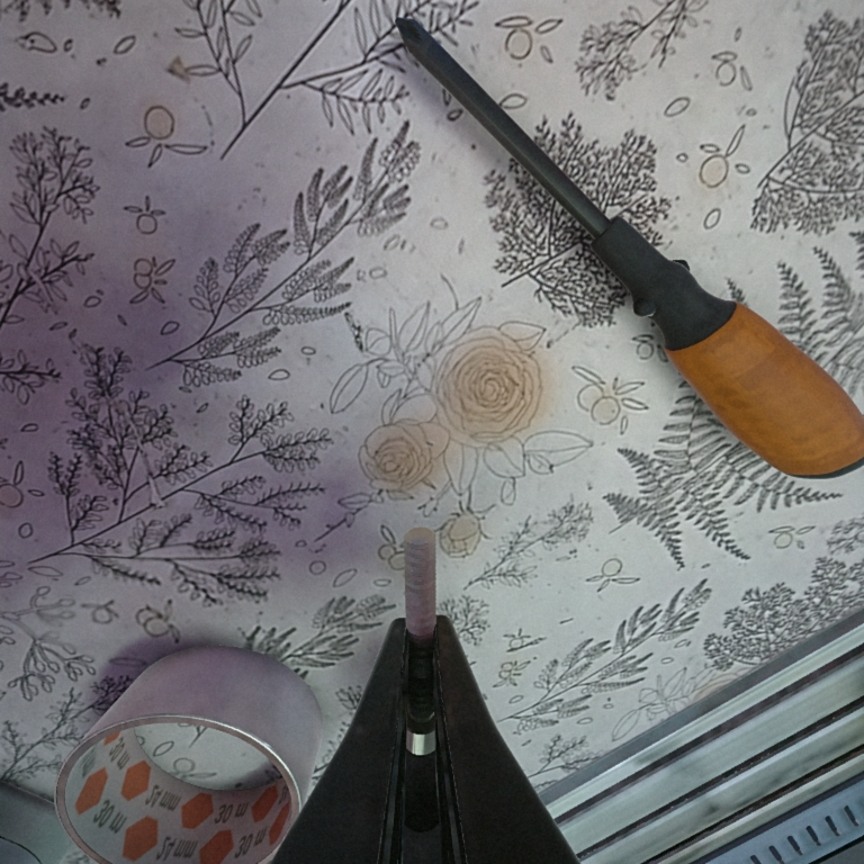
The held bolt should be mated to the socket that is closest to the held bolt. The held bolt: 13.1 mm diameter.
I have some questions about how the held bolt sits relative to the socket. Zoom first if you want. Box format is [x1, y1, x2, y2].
[220, 504, 580, 864]
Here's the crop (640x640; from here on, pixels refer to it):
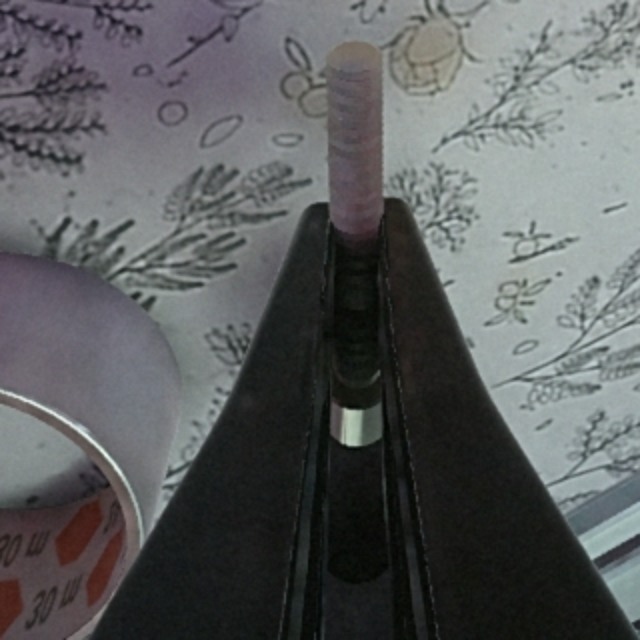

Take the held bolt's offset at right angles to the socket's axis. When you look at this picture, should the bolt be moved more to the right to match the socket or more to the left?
left

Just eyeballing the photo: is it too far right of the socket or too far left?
It's too far right.

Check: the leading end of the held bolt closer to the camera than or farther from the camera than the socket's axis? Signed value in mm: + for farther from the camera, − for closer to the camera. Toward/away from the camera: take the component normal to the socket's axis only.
5

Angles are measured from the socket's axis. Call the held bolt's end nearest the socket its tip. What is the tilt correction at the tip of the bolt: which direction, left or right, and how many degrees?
Right, 2°

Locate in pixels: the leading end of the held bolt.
(358, 399)

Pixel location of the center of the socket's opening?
(358, 510)

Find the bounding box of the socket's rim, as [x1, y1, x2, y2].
[309, 448, 407, 583]

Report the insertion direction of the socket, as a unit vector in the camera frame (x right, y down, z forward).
[0.03, 0.98, 0.20]

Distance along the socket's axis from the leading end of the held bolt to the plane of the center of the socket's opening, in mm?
15 mm

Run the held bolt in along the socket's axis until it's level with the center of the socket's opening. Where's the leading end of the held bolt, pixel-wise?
(361, 466)

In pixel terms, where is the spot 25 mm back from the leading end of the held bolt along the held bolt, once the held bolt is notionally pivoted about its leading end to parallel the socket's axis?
(352, 274)
